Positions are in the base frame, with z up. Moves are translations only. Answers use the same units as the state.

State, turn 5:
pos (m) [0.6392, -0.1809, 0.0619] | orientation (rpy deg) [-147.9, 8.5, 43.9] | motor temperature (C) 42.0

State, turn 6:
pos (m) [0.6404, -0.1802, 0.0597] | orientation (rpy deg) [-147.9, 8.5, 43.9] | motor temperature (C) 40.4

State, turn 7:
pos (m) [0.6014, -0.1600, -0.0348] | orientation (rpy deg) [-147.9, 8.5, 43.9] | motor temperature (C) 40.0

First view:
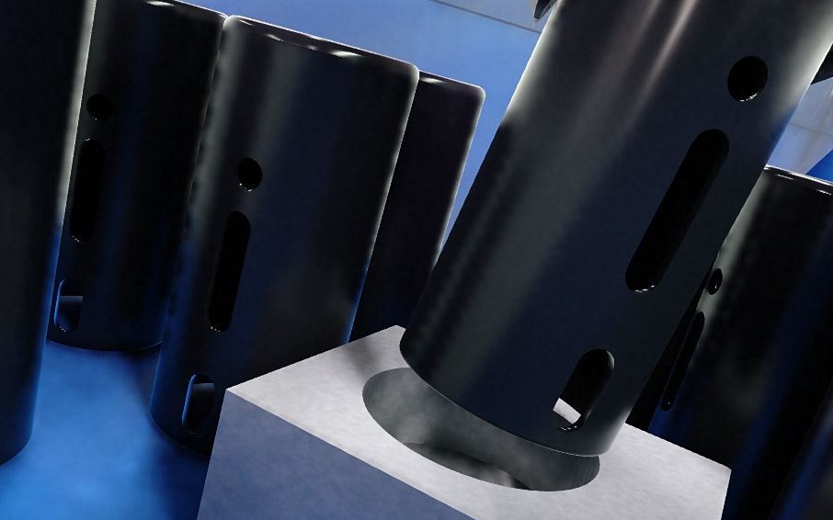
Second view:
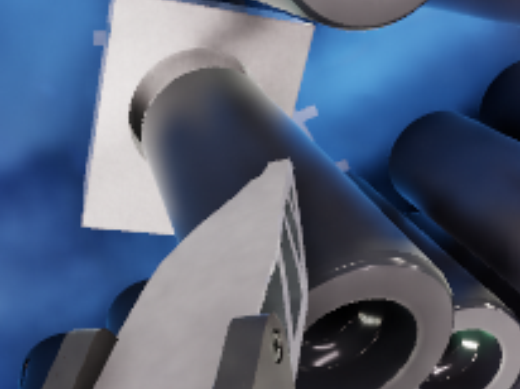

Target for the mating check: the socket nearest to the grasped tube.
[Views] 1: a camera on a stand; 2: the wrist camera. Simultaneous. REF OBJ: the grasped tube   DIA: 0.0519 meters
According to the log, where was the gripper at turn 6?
[0.6404, -0.1802, 0.0597]
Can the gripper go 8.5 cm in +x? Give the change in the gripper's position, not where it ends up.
[0.0850, 0.0000, 0.0000]
